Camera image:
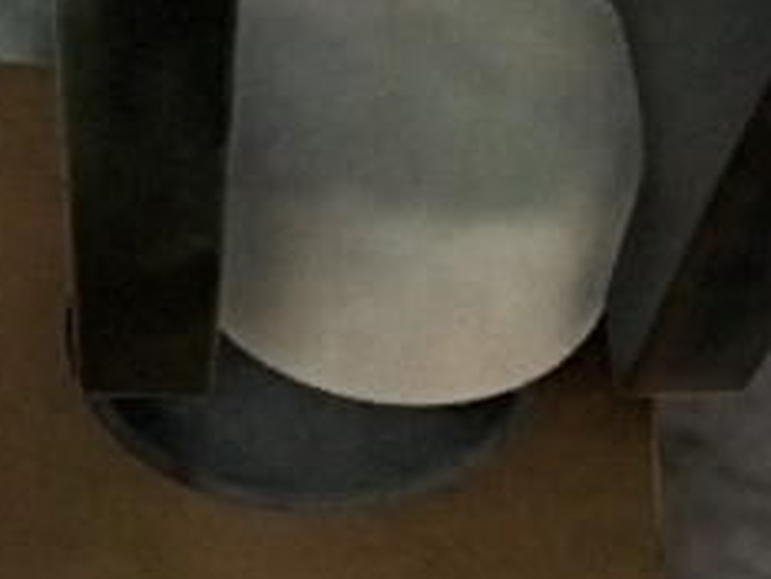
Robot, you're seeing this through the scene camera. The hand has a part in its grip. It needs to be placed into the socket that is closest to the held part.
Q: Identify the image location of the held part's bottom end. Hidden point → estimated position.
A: (393, 242)
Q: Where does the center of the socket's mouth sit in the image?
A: (310, 323)
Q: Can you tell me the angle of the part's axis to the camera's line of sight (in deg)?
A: 43
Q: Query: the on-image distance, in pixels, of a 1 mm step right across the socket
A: 17.3
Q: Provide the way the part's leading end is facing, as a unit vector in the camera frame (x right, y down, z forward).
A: [-0.11, 0.57, 0.81]
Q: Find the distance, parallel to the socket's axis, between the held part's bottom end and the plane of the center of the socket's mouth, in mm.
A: 5 mm
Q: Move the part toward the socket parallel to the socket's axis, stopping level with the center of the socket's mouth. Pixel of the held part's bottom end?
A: (390, 296)
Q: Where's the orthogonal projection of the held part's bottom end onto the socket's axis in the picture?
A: (311, 269)
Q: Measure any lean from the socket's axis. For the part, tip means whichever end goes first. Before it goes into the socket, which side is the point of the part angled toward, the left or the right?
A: It's angled toward the left.
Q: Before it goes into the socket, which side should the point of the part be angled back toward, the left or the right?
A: It should be angled back toward the right.
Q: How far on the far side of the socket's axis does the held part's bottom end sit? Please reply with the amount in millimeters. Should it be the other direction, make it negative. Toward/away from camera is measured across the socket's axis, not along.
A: +2
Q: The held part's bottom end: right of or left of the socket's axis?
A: Right
